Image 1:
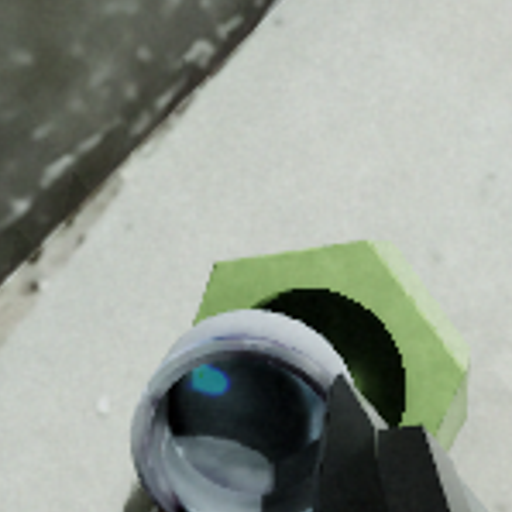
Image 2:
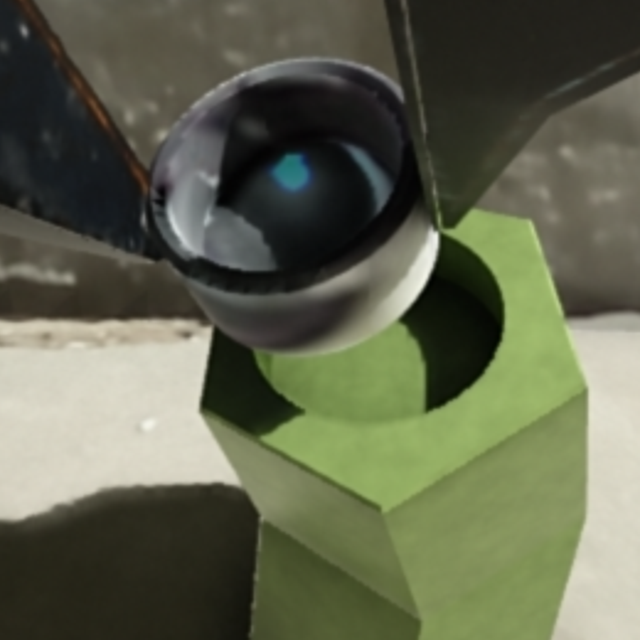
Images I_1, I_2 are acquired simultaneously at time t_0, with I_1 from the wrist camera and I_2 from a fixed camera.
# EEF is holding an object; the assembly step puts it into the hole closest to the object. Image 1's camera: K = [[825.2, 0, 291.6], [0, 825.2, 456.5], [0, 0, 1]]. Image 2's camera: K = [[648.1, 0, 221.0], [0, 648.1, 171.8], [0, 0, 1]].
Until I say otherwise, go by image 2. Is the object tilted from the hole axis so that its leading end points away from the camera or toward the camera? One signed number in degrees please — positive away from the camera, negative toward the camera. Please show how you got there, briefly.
Leading end at (308, 239)
10 mm back along its center line: (286, 191)
If it were straight, that would be at (286, 175)
The difference has a component of 13.0 px toward the camera
At about 5.58 px/mm, that's 13.0 / 5.58 = 2.3 mm
Its tail end leans asin(2.3 / 10) = 13° that way, so its leading end points away from the camera
So: +13
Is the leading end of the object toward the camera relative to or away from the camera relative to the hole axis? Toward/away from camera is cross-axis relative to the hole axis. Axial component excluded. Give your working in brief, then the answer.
Image 2: leading end at (308, 239), hole at (370, 309)
Image 1: leading end at (254, 408), hole at (308, 388)
Let g be the gap along the axis, d the offset away from image 2's camera, and s the offset to the right in image 2
s ≈ -4.6 mm
In image 2 it looks 9.5 mm out along the axis: 0.65 g + 0.76 d + 0.03 s = 9.5
In image 1 it looks -2.6 mm across the axis (down is positive): -0.98 d - 0.17 s = -2.6
Solving: g = 10.8 mm, d = 3.5 mm
So: Away
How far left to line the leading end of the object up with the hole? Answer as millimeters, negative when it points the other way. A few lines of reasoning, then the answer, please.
Leading end at (308, 239), hole at (370, 309)
Gap along the axis ≈ 10.8 mm
Pushed straight in, it lands at (328, 299)
Its miss has a component of 36.7 px left
Scale that way ≈ 8.01 px/mm
Offset = 36.7 / 8.01 = 4.6 mm
So: -4.6
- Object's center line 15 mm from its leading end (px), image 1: (241, 452)
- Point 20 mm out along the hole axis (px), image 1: (276, 413)
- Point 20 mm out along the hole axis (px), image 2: (335, 188)
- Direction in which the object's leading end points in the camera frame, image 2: [0.33, 0.59, 0.73]
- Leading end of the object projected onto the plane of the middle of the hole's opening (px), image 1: (273, 395)
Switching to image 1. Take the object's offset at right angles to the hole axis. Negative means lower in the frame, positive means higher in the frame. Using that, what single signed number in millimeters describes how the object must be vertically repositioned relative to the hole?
+1.3 mm
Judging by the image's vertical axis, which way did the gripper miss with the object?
Down
